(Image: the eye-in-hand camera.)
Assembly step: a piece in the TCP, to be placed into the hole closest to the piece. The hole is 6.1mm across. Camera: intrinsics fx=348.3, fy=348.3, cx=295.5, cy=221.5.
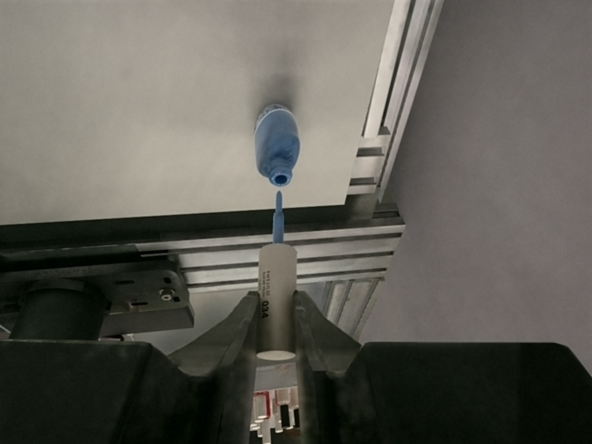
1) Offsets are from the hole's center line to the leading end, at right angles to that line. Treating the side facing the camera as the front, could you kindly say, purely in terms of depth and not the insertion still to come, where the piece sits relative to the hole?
In front of it
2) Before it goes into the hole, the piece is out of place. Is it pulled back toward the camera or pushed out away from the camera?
Pulled back
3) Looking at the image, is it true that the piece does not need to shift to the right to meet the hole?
No
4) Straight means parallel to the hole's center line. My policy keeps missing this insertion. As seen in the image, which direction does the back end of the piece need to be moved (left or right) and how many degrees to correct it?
Right, 6 degrees
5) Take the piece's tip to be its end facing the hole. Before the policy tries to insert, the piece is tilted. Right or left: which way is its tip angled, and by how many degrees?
Right, 6 degrees
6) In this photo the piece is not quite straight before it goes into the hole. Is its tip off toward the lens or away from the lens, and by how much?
Toward the lens, 7°
